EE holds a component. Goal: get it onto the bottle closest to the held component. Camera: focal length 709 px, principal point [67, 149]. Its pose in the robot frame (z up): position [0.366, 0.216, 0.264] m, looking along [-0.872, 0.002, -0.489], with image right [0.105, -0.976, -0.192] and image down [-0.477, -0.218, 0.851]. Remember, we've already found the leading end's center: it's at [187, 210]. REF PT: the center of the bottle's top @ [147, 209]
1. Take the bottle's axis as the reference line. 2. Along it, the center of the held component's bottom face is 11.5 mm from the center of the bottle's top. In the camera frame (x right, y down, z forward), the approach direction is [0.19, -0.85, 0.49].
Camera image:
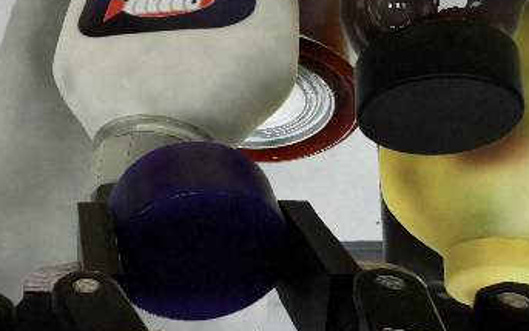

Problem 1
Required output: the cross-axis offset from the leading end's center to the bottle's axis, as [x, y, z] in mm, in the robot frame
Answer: [-28.1, 5.8, 0.0]

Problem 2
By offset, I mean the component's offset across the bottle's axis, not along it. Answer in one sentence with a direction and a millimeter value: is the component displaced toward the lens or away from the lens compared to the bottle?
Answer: It is displaced 26.7 mm toward the lens.

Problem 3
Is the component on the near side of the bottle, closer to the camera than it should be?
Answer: Yes

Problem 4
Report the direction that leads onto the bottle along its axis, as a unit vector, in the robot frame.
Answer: [0.00, 0.00, -1.00]

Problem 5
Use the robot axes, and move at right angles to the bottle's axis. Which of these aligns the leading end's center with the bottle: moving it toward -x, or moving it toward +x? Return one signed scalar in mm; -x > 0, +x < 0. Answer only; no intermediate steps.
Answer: 28.1

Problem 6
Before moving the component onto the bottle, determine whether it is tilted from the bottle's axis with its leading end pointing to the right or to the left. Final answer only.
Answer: left

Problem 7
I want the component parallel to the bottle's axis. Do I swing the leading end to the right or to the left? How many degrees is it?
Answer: right, 12°

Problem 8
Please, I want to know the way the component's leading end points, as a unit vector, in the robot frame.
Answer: [-0.43, 0.14, -0.89]

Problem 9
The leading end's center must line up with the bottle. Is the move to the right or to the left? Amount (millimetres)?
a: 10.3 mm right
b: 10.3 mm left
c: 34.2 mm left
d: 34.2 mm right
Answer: b

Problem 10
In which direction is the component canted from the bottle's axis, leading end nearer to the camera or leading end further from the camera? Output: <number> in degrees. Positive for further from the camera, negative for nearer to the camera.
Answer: 24

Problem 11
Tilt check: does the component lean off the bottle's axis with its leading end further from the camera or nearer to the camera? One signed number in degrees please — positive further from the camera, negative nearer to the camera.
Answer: 24
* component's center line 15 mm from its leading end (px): [198, 253]
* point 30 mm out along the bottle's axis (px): [131, 310]
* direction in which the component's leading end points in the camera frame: [-0.02, -0.58, 0.81]
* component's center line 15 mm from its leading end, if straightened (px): [180, 267]
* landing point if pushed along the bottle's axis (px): [192, 168]
